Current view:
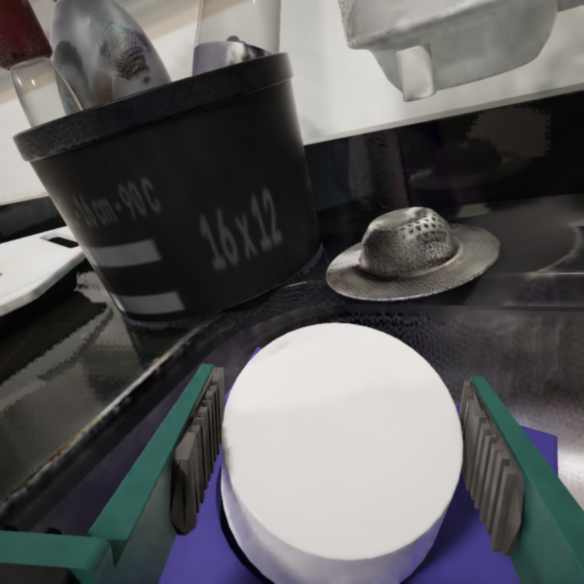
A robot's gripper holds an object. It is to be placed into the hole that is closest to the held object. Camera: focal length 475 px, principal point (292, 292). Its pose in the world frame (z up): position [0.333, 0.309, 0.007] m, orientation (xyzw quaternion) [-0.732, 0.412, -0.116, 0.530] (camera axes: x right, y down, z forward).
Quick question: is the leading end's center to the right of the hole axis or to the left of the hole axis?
Right
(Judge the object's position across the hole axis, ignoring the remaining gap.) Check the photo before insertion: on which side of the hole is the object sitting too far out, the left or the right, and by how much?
The right, 3.4 mm
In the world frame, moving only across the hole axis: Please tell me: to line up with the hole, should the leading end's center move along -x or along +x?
+x
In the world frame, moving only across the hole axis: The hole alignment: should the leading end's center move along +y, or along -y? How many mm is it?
+y, 5.1 mm
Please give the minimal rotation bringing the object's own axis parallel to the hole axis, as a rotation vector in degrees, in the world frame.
[-10, 12, 4]
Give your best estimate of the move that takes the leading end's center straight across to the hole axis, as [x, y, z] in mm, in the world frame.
[2.2, 5.1, 1.8]
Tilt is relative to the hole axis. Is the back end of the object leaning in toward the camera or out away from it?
toward
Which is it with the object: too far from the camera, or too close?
Too close to the camera, 4.8 mm.
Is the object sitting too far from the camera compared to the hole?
No
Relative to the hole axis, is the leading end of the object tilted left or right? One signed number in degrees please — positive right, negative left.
-1.5
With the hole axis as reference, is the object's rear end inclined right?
Yes
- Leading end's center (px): (331, 471)
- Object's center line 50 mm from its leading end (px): (341, 423)
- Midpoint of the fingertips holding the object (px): (338, 405)
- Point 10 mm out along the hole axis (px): (323, 468)
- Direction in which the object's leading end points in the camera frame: [0.01, 0.58, 0.81]
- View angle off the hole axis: 30.2°
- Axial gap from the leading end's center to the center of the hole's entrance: 16.2 mm
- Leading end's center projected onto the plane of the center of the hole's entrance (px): (329, 494)
